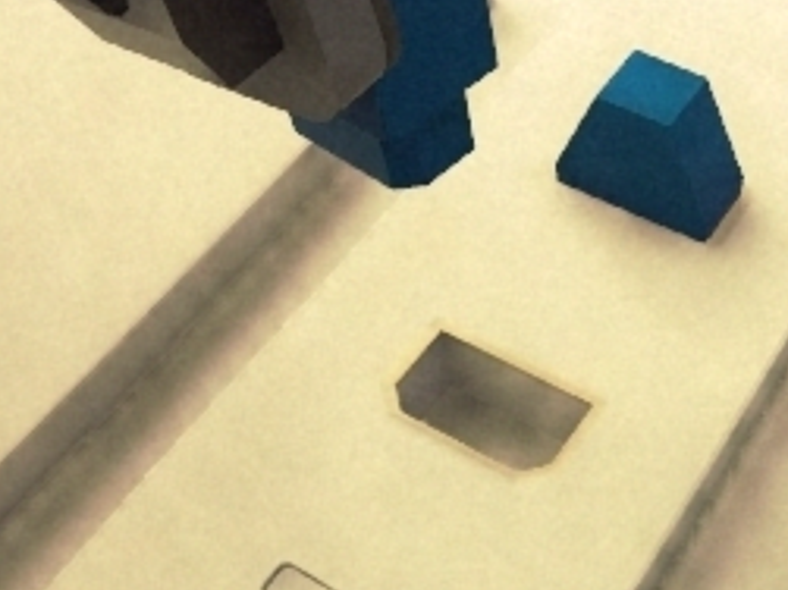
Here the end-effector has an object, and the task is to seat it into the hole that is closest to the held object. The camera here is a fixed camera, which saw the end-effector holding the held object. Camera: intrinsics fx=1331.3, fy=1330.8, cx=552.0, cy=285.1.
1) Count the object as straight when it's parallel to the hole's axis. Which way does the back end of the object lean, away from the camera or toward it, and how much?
Away from the camera, 6 degrees.
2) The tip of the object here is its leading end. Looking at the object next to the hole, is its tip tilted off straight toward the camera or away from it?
Its tip is tilted off toward the camera.
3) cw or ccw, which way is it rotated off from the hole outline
cw
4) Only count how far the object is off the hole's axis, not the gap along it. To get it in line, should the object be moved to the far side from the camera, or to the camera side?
To the camera side, 2.8 mm.
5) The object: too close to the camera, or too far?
Too far
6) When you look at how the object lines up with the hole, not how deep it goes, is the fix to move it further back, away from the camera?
No
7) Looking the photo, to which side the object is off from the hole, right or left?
Left
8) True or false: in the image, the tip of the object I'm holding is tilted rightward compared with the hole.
True
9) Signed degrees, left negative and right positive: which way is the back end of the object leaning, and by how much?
-4°
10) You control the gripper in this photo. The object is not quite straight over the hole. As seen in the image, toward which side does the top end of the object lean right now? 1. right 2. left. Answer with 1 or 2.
2
